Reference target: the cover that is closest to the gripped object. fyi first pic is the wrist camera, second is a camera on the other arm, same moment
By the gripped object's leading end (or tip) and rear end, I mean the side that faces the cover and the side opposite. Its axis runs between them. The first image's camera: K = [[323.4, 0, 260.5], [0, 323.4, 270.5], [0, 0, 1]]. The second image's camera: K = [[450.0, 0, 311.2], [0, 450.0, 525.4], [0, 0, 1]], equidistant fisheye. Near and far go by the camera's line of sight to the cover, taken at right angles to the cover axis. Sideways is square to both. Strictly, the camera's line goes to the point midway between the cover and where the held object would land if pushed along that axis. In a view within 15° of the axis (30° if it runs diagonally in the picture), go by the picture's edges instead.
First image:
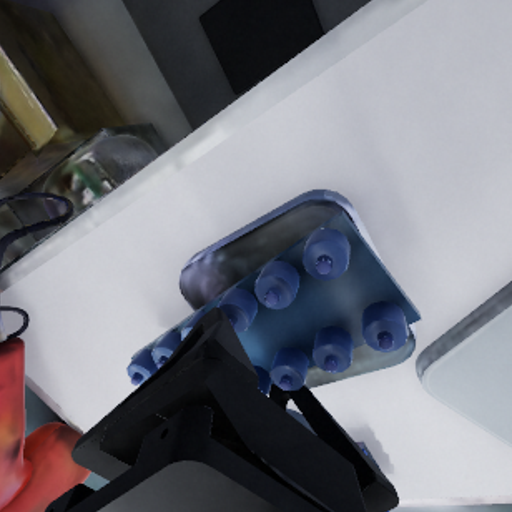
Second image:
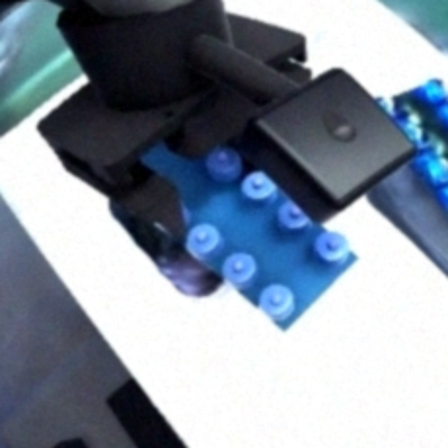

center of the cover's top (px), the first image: (291, 316)
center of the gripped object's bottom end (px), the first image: (251, 335)
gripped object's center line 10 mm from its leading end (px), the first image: (246, 347)
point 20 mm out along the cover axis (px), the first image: (286, 337)
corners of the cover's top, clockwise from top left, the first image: (165, 276), (334, 183), (427, 358), (263, 402)
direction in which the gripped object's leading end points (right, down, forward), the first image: [0.26, -0.46, 0.85]
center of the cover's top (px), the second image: (212, 193)
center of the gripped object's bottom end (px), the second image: (218, 209)
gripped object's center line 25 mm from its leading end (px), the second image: (210, 194)
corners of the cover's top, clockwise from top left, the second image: (97, 198), (233, 98), (340, 202), (193, 310)
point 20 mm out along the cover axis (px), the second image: (206, 180)
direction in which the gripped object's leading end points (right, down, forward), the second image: [-0.03, -0.32, 0.95]
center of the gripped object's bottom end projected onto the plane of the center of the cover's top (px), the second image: (222, 218)
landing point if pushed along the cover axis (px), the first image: (258, 319)
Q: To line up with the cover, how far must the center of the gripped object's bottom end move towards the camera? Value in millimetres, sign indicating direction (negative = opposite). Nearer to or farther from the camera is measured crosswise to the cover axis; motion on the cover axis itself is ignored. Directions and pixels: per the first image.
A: 10.2
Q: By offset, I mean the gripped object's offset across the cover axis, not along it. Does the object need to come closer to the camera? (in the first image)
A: Yes.
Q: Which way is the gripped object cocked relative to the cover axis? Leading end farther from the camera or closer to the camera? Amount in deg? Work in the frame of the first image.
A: closer, 1 degree
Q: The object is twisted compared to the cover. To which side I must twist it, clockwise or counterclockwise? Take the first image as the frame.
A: Clockwise
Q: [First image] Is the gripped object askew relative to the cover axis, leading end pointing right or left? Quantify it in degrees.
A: right, 2 degrees
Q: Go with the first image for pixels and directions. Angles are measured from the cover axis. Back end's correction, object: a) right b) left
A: a
